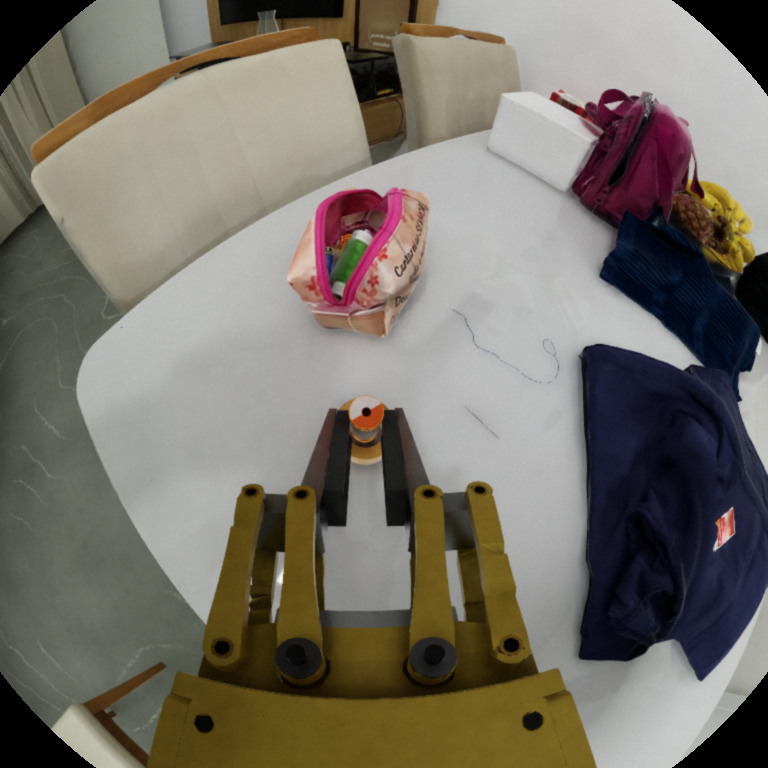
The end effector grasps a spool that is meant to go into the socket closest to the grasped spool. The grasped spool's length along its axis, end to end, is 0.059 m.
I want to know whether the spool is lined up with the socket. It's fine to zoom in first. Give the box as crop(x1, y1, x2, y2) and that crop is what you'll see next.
crop(310, 370, 420, 480)
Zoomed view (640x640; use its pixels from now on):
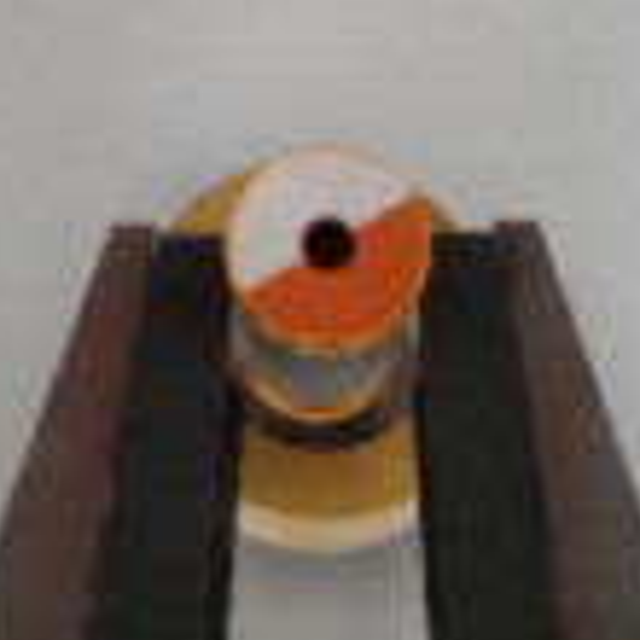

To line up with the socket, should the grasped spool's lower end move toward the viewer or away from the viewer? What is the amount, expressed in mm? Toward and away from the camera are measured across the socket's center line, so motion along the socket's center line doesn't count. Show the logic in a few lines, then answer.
Lower end at (317, 345), socket at (318, 333)
Gap along the axis ≈ 4.4 mm
Pushed straight in, it lands at (316, 355)
Its miss has a component of 22.3 px toward the viewer
Scale that way ≈ 8.2 px/mm
Offset = 22.3 / 8.2 = 2.7 mm
Answer: away, 2.7 mm

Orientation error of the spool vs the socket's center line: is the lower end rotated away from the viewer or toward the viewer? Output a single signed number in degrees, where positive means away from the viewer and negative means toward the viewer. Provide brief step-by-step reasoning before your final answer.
If it were straight, the spool would be seen about 16° from end-on
It's seen about 8° from end-on
Its top leans 16 - 8 = 8° toward the viewer, so its lower end points away from the viewer
Answer: 8

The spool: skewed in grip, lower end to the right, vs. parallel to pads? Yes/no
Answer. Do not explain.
no

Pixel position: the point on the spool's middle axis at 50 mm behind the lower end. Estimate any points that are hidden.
(326, 262)

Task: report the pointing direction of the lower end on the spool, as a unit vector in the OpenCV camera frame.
[-0.07, 0.28, 0.96]

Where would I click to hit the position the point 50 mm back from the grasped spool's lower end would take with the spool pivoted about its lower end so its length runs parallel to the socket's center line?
(333, 194)

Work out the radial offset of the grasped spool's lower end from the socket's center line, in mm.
2.7 mm

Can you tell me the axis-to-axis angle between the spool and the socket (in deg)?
7 degrees
